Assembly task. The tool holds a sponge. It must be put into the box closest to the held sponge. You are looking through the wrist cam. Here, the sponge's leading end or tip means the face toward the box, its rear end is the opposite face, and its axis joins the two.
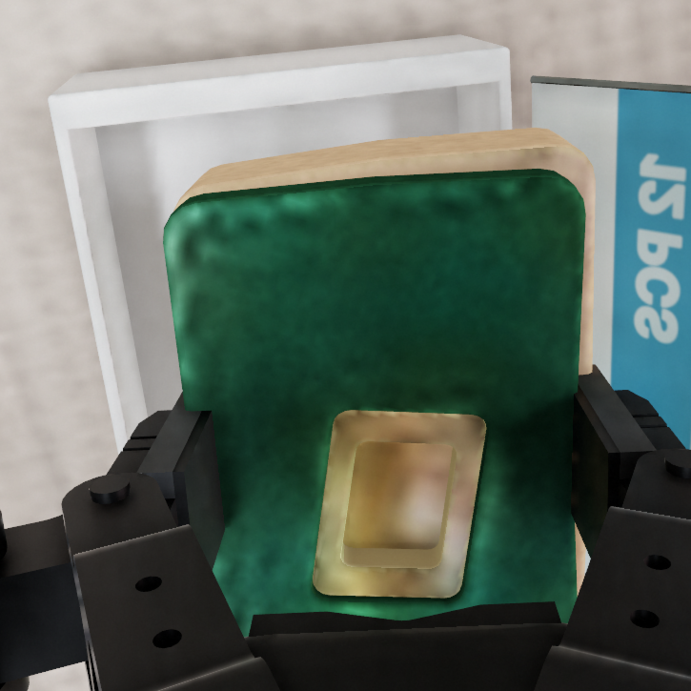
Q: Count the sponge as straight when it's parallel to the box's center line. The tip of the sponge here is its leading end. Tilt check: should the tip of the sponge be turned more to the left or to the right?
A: left

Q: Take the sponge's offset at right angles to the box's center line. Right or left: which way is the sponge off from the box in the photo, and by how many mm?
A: Right, 11 mm

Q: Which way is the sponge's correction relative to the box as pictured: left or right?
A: Left

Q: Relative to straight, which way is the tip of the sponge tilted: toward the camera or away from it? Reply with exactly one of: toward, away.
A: away

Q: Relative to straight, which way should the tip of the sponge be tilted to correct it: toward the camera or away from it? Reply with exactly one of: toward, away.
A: toward

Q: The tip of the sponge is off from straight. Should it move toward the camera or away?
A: toward
